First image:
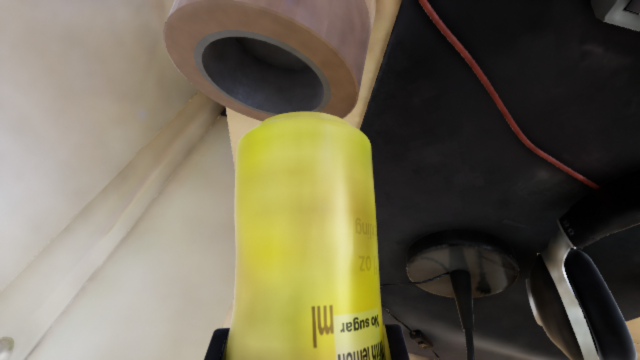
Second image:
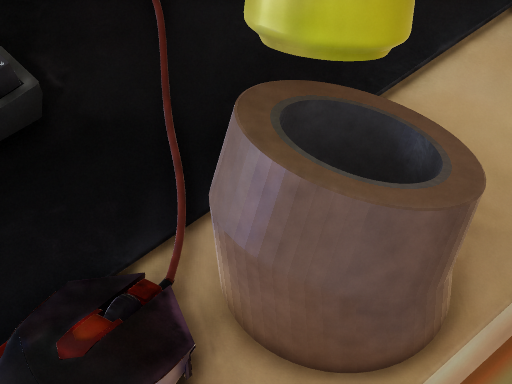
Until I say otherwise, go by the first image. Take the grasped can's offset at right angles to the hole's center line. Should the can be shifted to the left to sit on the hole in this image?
Yes
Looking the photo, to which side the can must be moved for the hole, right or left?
Left
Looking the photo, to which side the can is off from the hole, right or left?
Right
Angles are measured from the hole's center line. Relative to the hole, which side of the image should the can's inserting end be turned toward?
Right
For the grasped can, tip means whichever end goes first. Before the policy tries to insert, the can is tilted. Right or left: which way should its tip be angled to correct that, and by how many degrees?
Right, 12 degrees
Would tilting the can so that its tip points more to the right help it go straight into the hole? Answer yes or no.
yes
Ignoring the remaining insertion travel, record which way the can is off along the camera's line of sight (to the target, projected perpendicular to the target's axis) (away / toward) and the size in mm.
Toward, 9.9 mm
